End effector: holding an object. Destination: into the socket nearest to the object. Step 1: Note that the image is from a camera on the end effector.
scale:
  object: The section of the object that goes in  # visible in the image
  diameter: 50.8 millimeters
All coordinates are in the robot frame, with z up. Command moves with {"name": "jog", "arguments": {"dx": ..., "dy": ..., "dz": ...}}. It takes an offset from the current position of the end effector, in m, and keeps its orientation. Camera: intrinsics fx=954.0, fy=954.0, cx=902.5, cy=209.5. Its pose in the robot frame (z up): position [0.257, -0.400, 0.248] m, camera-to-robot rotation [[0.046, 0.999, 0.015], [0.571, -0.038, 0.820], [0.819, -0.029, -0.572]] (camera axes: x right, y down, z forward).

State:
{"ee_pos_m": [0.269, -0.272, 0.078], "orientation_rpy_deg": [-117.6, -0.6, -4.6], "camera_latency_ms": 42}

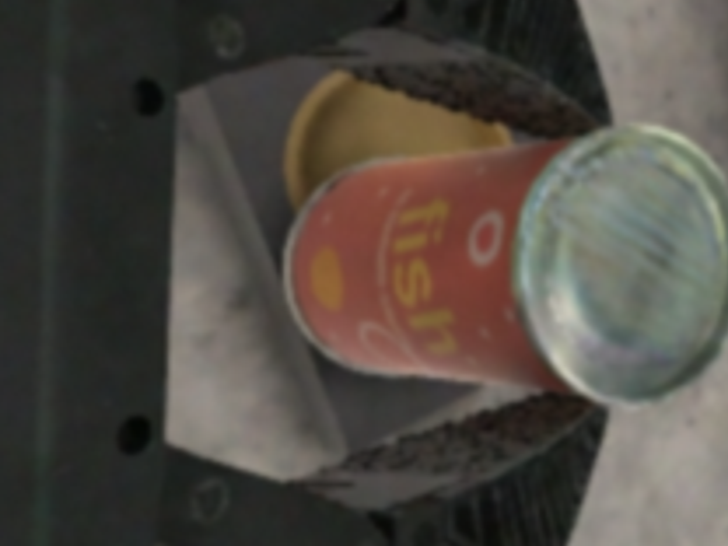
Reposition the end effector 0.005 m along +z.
{"name": "jog", "arguments": {"dx": 0.000, "dy": 0.000, "dz": 0.005}}

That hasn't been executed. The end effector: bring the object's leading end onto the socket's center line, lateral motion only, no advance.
{"name": "jog", "arguments": {"dx": -0.023, "dy": 0.008, "dz": 0.000}}
